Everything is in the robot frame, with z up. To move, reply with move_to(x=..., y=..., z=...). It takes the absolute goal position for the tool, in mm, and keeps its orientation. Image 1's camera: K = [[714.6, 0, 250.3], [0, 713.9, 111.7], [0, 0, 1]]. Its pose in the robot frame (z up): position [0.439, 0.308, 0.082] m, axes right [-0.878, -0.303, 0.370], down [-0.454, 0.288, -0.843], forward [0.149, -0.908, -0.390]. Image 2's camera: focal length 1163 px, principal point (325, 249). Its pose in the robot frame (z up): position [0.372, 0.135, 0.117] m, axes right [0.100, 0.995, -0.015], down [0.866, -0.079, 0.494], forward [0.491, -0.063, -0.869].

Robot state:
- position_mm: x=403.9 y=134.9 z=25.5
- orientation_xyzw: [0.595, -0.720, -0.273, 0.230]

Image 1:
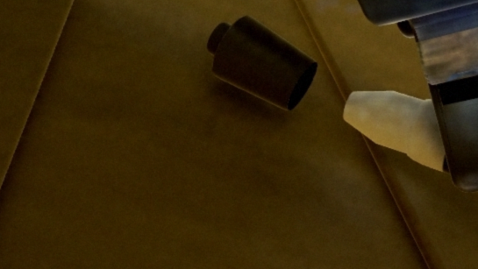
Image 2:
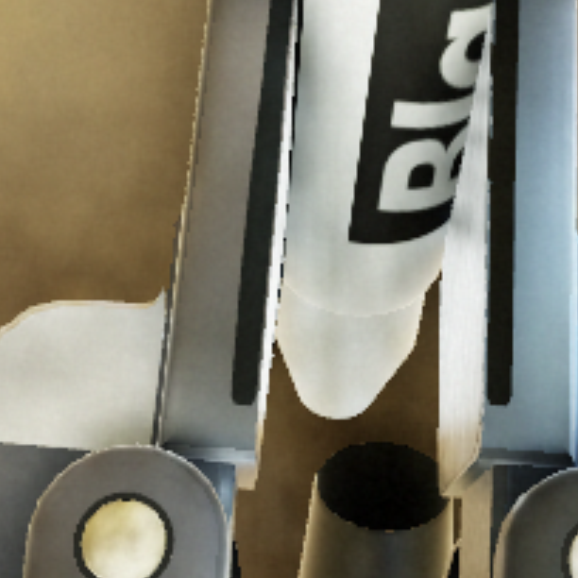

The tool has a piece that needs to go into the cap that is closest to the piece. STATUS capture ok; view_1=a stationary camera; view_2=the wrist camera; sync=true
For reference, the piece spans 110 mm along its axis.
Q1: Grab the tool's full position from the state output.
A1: x=403.9 y=134.9 z=25.5
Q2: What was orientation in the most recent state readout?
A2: [0.595, -0.720, -0.273, 0.230]
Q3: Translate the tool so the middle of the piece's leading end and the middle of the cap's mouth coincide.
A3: move_to(x=417.3, y=138.9, z=25.9)
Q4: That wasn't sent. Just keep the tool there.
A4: move_to(x=403.9, y=134.9, z=25.5)
